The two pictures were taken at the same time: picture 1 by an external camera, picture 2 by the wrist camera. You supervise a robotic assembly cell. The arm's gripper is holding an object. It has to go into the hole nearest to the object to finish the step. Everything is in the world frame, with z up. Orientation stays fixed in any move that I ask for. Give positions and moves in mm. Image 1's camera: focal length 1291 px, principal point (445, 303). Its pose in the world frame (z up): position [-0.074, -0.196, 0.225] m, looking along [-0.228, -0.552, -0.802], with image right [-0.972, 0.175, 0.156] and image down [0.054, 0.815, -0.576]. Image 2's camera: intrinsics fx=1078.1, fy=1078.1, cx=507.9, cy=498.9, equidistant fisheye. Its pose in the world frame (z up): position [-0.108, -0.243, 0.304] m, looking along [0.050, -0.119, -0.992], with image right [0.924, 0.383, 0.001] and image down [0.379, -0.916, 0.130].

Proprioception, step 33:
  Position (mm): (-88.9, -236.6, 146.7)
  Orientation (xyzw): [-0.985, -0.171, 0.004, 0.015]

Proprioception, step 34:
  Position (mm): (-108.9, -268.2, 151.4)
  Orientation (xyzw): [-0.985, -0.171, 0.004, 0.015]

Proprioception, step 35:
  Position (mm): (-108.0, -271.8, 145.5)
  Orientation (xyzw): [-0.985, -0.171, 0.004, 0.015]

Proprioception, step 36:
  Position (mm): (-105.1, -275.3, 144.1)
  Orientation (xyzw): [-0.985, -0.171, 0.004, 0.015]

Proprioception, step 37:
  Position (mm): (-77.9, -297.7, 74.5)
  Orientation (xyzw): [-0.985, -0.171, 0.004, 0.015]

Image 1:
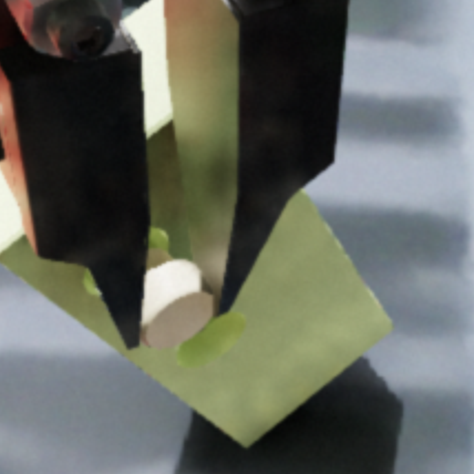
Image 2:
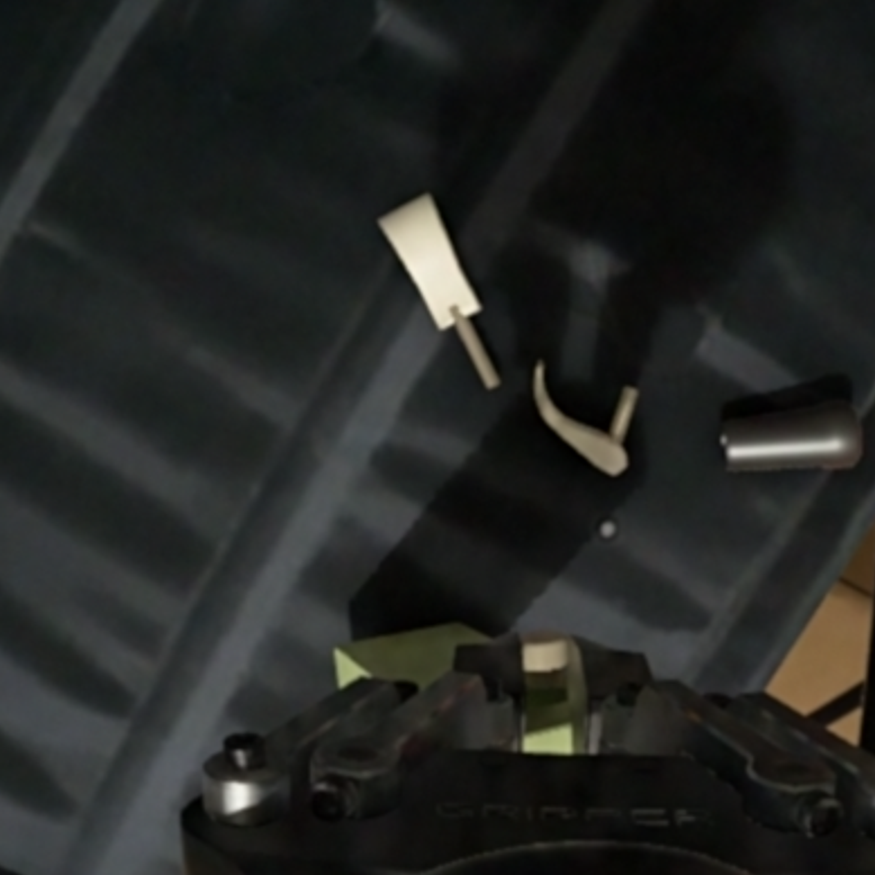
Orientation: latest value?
[-0.985, -0.171, 0.004, 0.015]

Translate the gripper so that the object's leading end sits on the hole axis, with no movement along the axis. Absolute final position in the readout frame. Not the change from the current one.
(-77.9, -297.7, 70.8)
